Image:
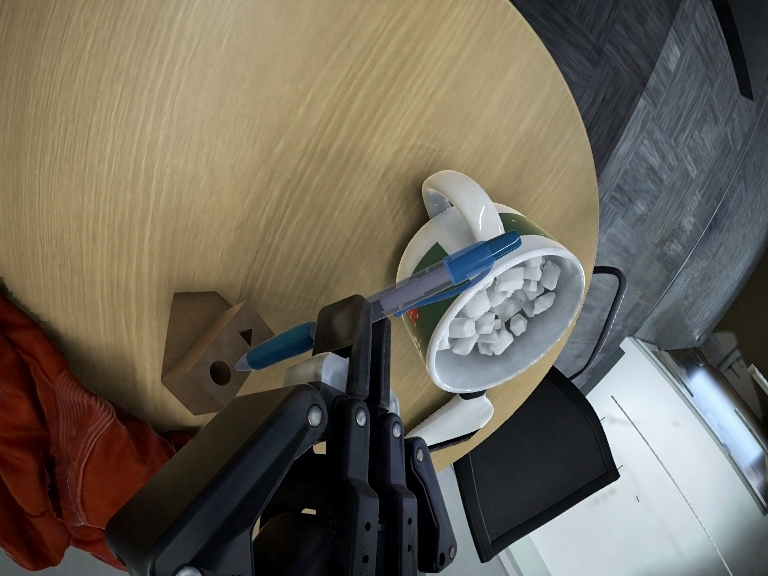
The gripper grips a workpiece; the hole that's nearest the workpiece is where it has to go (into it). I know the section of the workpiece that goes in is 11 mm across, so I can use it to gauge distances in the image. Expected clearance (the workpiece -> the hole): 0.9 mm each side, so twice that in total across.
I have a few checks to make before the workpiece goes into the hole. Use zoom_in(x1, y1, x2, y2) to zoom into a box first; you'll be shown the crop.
zoom_in(200, 300, 310, 410)
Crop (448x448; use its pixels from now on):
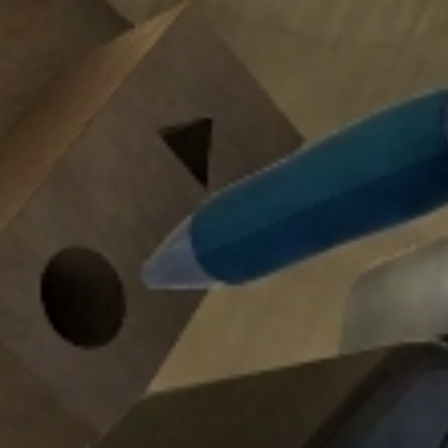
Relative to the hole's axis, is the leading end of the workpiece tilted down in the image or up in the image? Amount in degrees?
4 deg down
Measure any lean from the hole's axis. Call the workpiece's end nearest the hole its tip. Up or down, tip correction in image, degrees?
Up 4°
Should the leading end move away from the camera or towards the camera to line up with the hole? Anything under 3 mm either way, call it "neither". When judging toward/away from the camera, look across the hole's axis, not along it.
towards
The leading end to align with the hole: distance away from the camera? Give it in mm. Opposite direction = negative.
-4
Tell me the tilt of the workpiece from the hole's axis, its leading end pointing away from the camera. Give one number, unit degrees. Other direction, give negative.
-4
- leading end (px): (144, 279)
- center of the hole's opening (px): (83, 297)
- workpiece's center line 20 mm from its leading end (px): (253, 230)
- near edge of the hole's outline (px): (43, 309)
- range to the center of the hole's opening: 18.1 cm
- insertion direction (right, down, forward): [-0.84, 0.33, 0.42]
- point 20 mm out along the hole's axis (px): (180, 265)
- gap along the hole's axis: 7 mm
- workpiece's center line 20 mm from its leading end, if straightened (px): (248, 245)
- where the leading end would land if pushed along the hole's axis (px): (110, 289)
